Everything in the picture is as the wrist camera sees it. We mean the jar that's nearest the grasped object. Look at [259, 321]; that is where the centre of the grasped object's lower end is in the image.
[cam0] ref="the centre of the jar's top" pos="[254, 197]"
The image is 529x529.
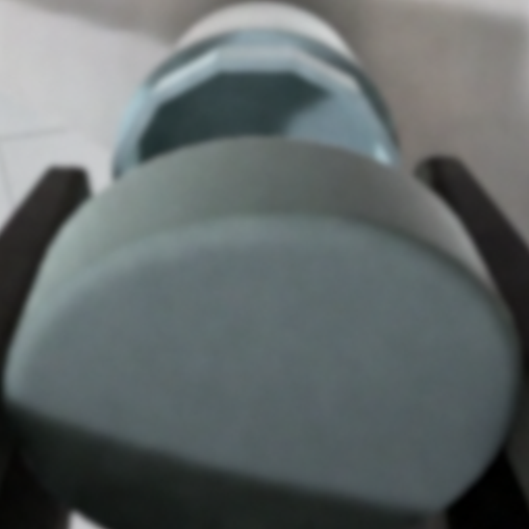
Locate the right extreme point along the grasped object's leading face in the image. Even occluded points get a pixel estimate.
[474, 309]
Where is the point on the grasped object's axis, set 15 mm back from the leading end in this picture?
[266, 425]
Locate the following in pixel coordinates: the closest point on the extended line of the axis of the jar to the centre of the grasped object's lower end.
[250, 271]
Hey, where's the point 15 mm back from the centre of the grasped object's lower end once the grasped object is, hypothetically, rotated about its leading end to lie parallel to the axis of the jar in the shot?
[257, 399]
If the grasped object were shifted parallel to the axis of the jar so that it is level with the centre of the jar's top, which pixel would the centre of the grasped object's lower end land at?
[261, 238]
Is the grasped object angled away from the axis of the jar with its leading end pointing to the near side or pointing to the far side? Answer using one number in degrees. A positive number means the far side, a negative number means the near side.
-11
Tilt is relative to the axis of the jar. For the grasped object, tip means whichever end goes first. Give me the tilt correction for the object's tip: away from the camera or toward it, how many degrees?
Away from the camera, 11°
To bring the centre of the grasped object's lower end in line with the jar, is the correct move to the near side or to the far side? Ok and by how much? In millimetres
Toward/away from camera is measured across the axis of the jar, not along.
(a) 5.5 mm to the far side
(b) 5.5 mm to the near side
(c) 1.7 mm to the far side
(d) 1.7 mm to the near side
b
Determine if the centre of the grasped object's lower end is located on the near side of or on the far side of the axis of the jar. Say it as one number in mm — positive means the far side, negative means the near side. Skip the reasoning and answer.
+5.5
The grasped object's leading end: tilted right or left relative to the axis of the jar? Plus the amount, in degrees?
left, 3°
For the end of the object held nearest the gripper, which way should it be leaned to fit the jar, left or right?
left
